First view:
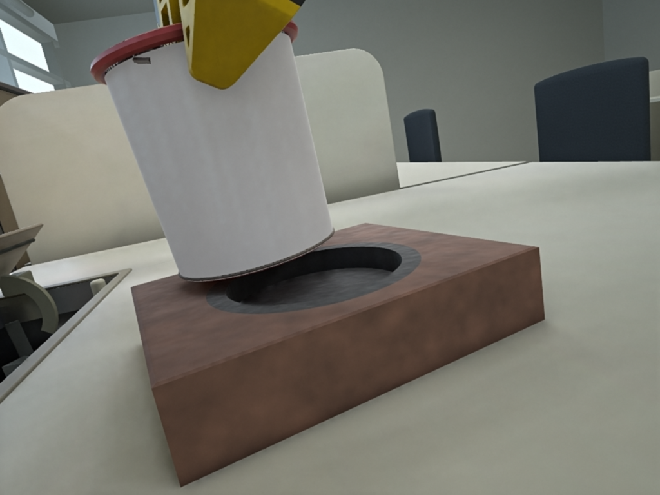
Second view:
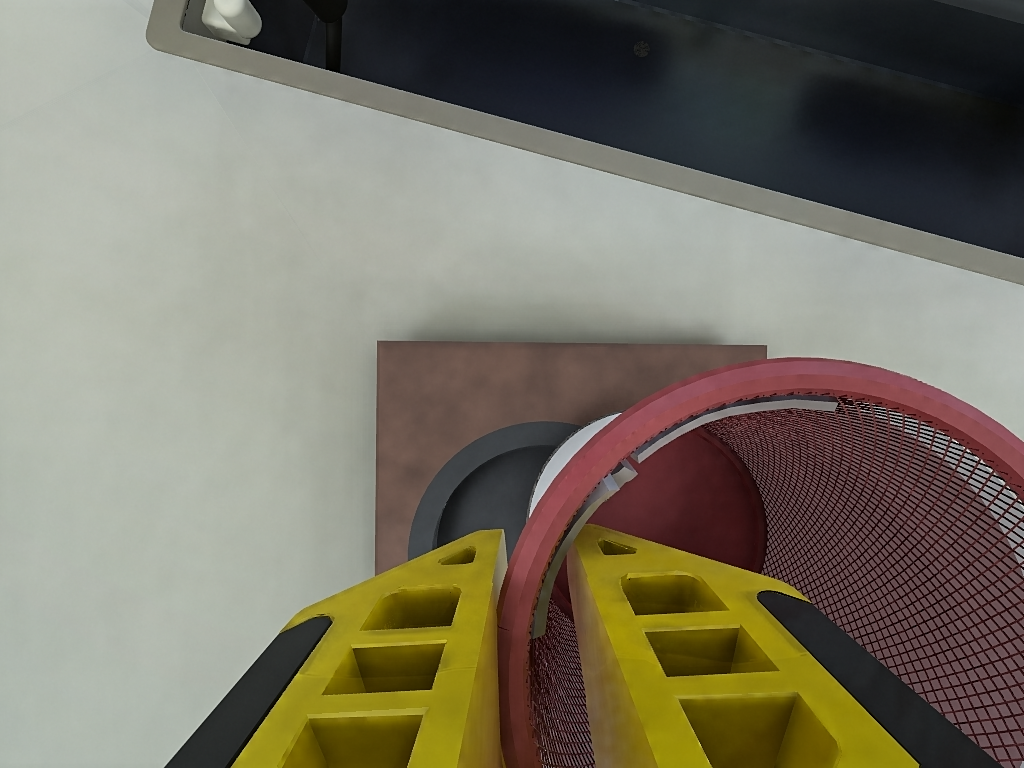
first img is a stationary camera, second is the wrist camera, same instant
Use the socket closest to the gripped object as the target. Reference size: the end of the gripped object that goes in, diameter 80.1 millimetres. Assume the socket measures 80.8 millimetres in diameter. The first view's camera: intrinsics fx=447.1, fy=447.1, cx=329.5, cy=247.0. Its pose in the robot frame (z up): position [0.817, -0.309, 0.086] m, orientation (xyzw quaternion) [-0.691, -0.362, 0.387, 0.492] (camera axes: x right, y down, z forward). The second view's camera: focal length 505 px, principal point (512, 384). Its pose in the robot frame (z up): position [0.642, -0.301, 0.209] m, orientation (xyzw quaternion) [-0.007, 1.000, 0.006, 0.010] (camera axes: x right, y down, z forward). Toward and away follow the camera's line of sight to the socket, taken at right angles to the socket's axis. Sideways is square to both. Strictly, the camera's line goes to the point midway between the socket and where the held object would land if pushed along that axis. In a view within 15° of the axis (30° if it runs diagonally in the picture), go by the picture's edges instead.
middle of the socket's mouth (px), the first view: (313, 271)
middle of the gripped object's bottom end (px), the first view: (258, 252)
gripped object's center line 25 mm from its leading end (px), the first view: (244, 204)
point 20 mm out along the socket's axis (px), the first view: (305, 228)
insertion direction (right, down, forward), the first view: [0.18, 0.96, 0.22]
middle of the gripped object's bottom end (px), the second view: (646, 528)
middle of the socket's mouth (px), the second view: (545, 559)
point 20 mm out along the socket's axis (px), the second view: (548, 582)
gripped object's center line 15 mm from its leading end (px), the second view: (658, 539)
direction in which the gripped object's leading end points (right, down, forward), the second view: [0.02, 0.06, 1.00]
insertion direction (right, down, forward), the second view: [0.02, -0.01, 1.00]
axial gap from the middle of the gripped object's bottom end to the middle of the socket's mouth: 8 mm
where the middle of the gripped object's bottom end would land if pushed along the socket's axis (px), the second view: (640, 521)
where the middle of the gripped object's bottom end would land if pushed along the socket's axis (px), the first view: (262, 268)

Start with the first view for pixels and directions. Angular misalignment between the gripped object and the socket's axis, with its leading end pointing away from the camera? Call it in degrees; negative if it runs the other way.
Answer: +1.3

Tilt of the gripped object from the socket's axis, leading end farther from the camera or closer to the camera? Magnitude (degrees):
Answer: 1.3° farther

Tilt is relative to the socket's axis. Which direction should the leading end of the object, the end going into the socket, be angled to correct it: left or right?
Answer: left

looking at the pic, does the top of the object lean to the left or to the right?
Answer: left

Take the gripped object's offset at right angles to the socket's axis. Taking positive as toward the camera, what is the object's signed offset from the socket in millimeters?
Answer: -27 mm

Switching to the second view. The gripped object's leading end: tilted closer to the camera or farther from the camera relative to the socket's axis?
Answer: farther

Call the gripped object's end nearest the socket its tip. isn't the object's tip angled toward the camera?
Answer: no
